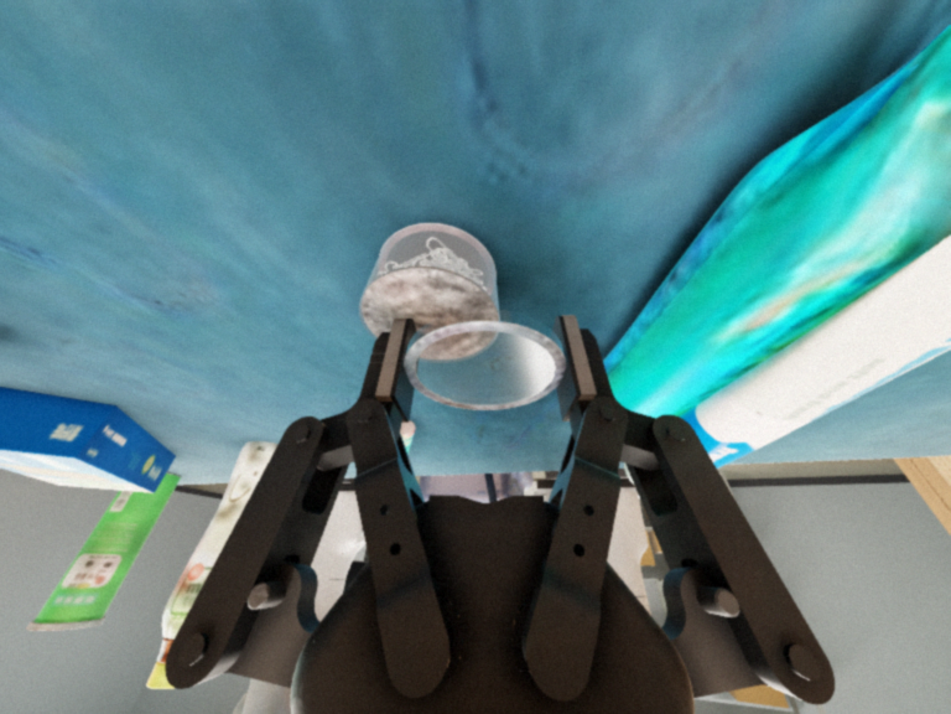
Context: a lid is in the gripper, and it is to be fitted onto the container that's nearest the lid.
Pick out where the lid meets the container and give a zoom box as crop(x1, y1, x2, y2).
crop(260, 100, 700, 540)
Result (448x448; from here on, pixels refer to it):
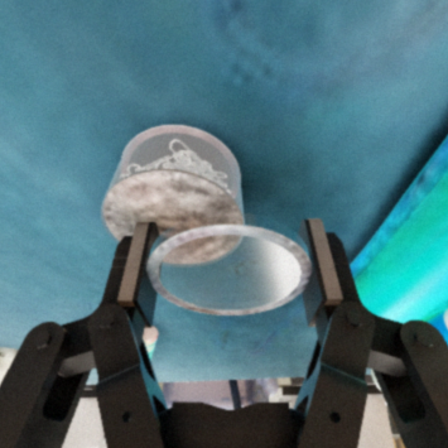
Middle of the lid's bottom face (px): (228, 267)
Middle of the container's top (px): (174, 226)
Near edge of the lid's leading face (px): (240, 212)
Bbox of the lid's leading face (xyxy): [150, 212, 308, 303]
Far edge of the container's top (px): (175, 264)
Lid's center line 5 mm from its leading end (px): (228, 278)
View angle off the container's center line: 49.8°
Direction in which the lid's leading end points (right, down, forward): [0.02, -0.82, 0.58]
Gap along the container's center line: 18.3 mm
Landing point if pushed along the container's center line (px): (229, 230)
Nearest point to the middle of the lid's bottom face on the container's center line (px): (169, 262)
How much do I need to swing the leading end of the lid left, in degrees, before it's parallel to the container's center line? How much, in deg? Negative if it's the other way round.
-0.4
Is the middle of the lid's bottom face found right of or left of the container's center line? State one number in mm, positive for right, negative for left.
22.9
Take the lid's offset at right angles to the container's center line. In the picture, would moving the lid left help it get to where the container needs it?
Yes
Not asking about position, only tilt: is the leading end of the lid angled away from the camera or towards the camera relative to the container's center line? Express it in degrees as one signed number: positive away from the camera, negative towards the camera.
1.0
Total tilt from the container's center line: 1.1°
